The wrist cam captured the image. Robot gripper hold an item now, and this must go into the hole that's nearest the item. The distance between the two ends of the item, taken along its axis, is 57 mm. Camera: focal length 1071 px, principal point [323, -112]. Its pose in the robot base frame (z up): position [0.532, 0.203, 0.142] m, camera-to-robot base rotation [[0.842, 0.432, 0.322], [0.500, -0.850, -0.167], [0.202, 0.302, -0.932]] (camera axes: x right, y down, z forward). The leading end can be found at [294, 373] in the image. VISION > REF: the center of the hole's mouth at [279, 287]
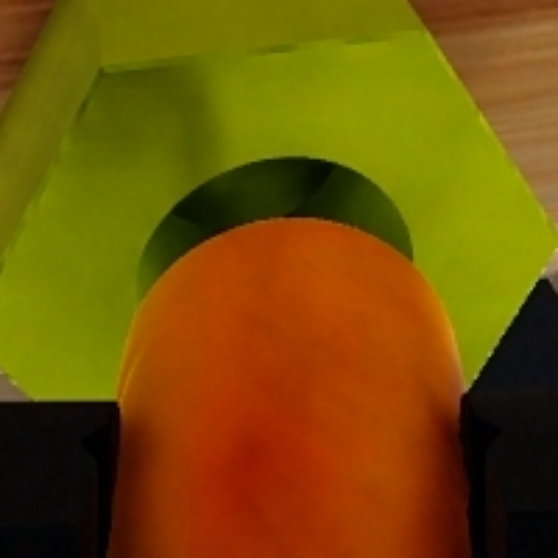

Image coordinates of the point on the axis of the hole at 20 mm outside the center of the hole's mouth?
[314, 428]
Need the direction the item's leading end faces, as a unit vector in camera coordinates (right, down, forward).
[-0.04, -0.20, 0.98]
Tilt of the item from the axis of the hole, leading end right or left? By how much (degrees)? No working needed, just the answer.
right, 8.0°
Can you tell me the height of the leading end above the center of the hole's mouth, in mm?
18.8 mm
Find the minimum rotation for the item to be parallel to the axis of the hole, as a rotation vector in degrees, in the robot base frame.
[1, 12, 0]
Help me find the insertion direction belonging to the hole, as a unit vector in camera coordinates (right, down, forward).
[-0.20, -0.30, 0.93]
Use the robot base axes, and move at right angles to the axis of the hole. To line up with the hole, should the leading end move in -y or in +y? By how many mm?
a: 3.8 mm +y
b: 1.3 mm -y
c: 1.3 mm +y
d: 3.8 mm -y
d
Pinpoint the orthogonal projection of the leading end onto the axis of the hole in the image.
[312, 418]
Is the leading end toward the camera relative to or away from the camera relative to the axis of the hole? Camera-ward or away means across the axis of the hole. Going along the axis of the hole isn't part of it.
toward
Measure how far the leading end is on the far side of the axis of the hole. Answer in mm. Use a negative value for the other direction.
-5.6
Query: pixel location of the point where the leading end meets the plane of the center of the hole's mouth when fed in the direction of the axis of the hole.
[263, 247]
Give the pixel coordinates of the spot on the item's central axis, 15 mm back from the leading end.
[296, 496]
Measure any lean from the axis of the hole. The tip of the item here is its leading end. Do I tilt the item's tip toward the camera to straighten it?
Yes.
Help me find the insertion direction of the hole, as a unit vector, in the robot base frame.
[0.00, 0.00, -1.00]
